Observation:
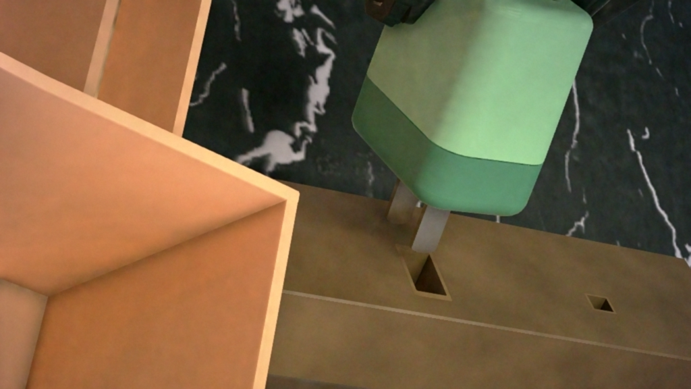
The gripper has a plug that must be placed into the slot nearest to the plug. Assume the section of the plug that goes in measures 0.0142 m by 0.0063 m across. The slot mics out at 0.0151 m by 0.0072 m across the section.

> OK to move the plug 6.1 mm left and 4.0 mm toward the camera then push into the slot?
Not yet. That move goes the wrong way. Tilt the plug's tail end 4 deg right and 6 deg toward the camera, pivoting on its leading end. Turn it 10 deg clockwise, as seen from its tail end. Shift the plug 6.1 mm right and 4.0 mm toward the camera. Then slide it straight in.
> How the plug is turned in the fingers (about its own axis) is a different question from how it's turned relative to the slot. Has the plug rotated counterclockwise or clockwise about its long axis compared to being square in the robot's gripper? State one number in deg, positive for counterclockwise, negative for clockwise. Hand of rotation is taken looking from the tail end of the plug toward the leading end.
9
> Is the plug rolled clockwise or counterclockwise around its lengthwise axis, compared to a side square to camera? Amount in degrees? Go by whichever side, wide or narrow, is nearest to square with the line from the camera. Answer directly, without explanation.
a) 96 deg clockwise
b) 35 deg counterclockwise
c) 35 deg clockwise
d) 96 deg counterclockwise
b
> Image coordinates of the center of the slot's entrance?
x=423, y=271
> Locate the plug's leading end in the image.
x=407, y=237
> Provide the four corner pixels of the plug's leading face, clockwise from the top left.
x=381, y=219, x=406, y=222, x=434, y=254, x=409, y=252
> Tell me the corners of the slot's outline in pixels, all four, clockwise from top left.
x=399, y=248, x=429, y=253, x=447, y=295, x=416, y=290
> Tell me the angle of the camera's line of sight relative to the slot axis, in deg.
60 deg
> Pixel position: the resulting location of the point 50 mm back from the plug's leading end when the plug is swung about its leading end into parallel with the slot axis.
x=497, y=38
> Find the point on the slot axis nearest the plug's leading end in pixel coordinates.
x=429, y=257
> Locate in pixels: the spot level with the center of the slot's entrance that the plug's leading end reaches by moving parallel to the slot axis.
x=401, y=251
